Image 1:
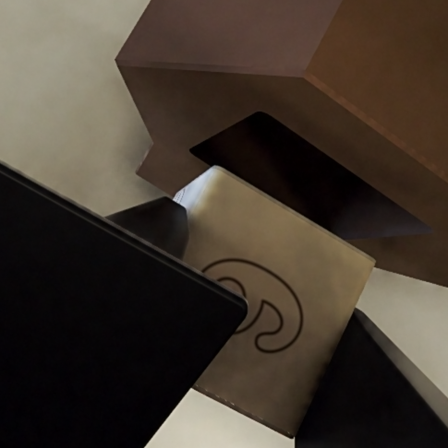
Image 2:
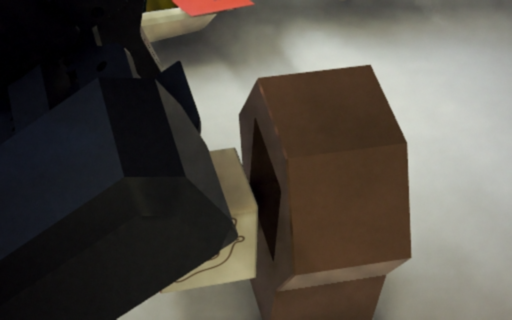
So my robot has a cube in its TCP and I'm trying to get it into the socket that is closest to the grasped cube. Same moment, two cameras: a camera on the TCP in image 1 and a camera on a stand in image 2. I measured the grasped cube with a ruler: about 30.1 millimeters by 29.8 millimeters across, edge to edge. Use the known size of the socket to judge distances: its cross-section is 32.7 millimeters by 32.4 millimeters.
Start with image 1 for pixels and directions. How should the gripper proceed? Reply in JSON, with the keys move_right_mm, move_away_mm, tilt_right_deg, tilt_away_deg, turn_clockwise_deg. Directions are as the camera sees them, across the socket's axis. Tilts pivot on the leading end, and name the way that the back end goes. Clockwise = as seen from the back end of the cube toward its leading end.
{"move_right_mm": 2.1, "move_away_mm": -8.0, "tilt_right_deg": 0, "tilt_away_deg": -1, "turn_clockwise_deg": 6}
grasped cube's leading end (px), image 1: (267, 223)
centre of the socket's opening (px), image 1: (300, 187)
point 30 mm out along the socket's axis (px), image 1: (215, 354)
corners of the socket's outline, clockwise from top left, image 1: (186, 150), (261, 109), (438, 232), (326, 241)
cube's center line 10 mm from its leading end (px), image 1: (241, 274)
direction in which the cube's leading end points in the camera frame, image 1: [0.45, -0.87, 0.20]
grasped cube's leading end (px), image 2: (245, 212)
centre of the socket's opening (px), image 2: (264, 189)
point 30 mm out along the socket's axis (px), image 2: (168, 202)
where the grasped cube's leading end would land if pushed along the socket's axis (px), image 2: (263, 209)
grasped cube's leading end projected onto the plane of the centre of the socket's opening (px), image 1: (282, 195)
